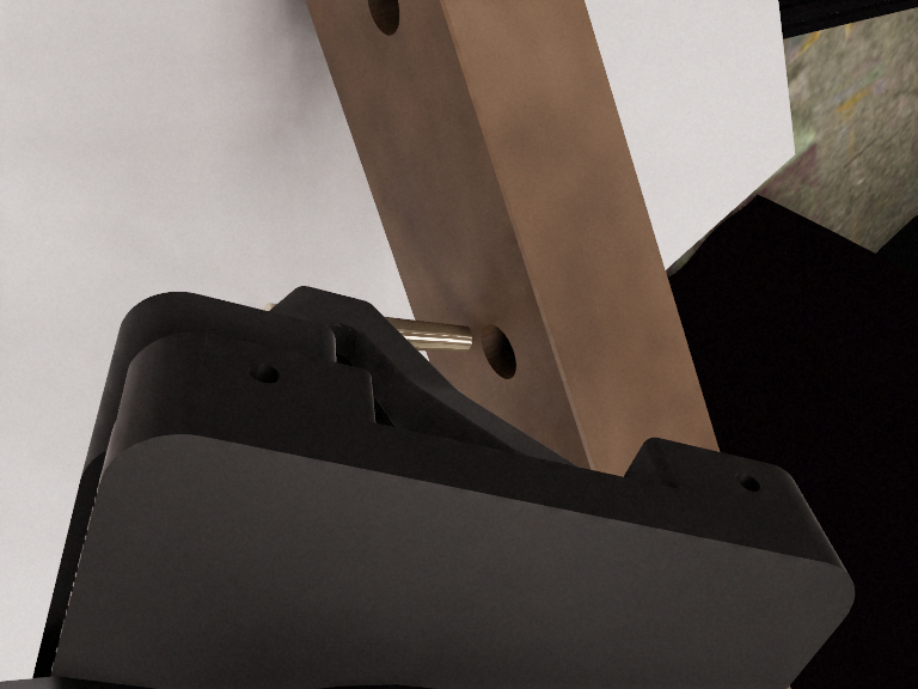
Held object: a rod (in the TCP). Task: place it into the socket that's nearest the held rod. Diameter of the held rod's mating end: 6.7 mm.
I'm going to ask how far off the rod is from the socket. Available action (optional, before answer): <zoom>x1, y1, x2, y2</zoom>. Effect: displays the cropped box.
<zoom>380, 240, 550, 410</zoom>
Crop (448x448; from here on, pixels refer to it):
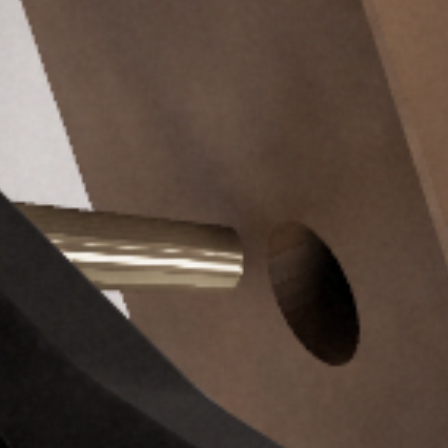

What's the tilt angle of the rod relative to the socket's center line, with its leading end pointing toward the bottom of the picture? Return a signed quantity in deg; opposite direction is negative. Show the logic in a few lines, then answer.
Leading end at (228, 260)
10 mm back along its center line: (106, 251)
If it were straight, that would be at (114, 309)
The difference has a component of 56.0 px toward the top of the picture
At about 13.96 px/mm, that's 56.0 / 13.96 = 4.0 mm
Its tail end leans asin(4.0 / 10) = 24° that way, so its leading end points toward the bottom of the picture
=> 24

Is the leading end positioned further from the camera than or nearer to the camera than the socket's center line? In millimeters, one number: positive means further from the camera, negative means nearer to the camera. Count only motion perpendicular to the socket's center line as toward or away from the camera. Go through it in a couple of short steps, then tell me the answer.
Leading end at (228, 260), socket at (312, 293)
Gap along the axis ≈ 2.0 mm
Pushed straight in, it lands at (250, 251)
Its miss has a component of 39.8 px further from the camera
Scale that way ≈ 6.37 px/mm
Offset = 39.8 / 6.37 = 6.2 mm
=> 6.2

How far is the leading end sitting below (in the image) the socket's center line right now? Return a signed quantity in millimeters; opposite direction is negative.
-4.6

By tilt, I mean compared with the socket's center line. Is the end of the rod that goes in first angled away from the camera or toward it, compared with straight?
away

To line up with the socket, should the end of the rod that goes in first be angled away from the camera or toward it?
toward
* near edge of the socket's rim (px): (347, 279)
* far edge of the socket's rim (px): (278, 307)
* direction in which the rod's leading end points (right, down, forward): [0.88, 0.06, 0.48]
